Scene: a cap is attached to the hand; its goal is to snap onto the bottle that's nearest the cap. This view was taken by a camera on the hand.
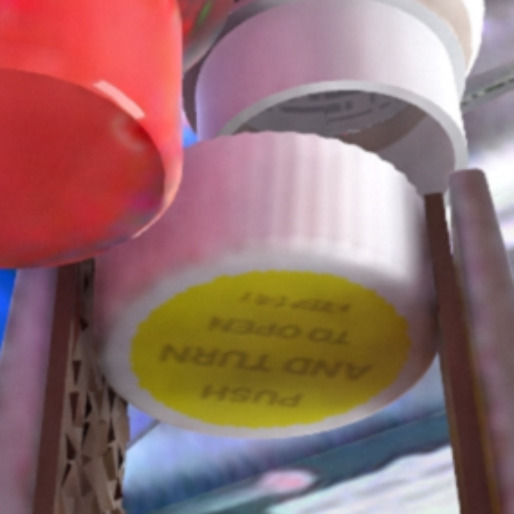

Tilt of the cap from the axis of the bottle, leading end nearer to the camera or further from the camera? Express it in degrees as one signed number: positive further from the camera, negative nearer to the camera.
0.4
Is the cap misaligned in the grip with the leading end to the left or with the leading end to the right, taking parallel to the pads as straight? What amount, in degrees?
0.6° left
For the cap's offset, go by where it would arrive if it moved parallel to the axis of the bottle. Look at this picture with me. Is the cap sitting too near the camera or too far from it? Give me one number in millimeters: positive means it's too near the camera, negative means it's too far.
-1.4 mm
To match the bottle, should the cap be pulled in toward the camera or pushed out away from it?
Pulled in
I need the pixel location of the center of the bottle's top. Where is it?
(334, 174)
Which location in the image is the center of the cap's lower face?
(263, 243)
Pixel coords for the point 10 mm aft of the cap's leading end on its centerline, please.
(268, 316)
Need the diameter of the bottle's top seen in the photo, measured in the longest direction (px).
268
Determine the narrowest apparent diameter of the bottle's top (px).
173
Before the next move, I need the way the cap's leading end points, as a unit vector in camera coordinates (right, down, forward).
[-0.07, -0.79, 0.62]
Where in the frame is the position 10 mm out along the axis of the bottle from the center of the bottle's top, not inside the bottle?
(342, 243)
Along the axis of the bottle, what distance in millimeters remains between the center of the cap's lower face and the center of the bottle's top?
7.9 mm
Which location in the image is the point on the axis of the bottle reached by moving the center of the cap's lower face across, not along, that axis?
(341, 228)
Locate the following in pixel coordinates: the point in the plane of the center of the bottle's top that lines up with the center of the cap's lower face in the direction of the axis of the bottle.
(259, 189)
